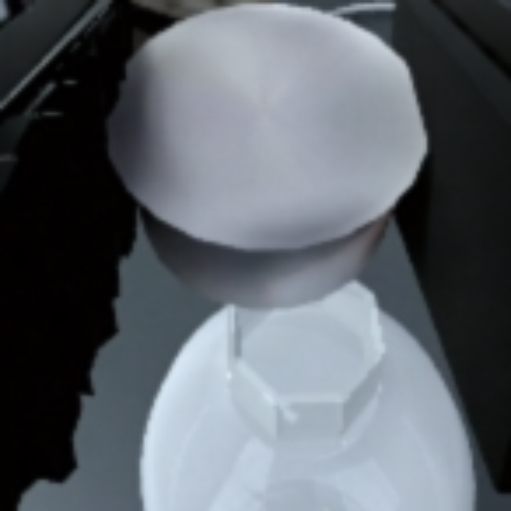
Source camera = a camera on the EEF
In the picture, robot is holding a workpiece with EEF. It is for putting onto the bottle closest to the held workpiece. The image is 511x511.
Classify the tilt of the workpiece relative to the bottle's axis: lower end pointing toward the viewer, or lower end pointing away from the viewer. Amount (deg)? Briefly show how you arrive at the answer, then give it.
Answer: Lower end at (264, 191)
10 mm back along its center line: (265, 142)
If it were straight, that would be at (260, 134)
The difference has a component of 7.3 px toward the viewer
At about 6.03 px/mm, that's 7.3 / 6.03 = 1.2 mm
Its top leans asin(1.2 / 10) = 7° that way, so its lower end points away from the viewer
Final answer: Away, 7°
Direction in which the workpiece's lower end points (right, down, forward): [0.01, 0.67, 0.74]
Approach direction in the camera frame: [0.06, 0.76, 0.65]
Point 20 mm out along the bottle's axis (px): (302, 251)
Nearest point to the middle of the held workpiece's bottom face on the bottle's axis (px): (302, 192)
